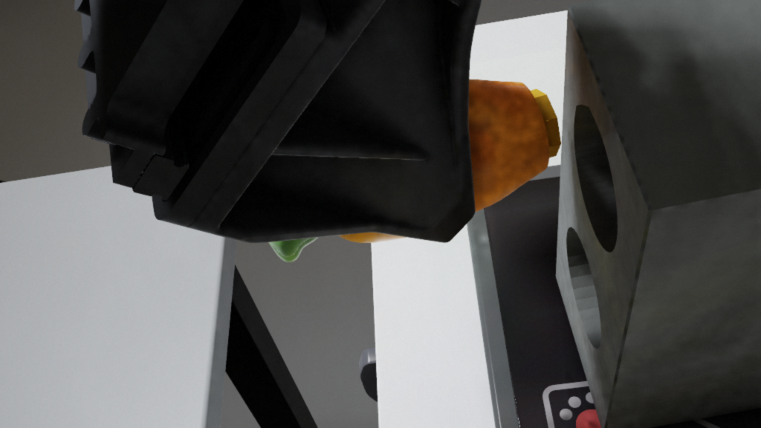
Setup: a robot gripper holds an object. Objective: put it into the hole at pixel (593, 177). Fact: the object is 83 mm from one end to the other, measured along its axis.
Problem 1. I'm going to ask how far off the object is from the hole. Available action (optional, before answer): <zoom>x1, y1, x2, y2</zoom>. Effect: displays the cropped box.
<zoom>351, 0, 761, 410</zoom>
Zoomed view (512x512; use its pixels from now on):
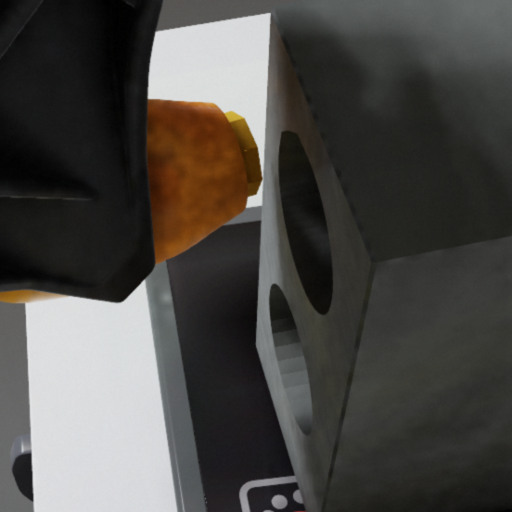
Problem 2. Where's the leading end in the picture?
(244, 152)
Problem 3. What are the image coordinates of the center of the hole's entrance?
(303, 221)
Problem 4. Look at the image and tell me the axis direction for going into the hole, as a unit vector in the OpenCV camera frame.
[0.98, -0.19, -0.05]
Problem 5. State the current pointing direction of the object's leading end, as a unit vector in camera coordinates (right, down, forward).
[0.96, -0.27, 0.09]
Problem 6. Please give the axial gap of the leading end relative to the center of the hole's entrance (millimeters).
7
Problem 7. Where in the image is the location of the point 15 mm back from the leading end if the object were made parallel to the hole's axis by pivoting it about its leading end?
(176, 166)
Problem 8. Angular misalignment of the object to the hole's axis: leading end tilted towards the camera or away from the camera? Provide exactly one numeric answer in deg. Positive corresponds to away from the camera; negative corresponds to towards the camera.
8
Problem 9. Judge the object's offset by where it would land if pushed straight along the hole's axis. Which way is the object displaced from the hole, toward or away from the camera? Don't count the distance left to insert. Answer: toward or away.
away
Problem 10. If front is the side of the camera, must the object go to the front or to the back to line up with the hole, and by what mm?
To the front, 12 mm.
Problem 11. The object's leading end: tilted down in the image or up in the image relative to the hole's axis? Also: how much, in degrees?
4° up
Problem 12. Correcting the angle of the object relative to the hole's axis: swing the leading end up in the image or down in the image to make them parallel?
down
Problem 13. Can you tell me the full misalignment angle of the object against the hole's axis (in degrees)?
9
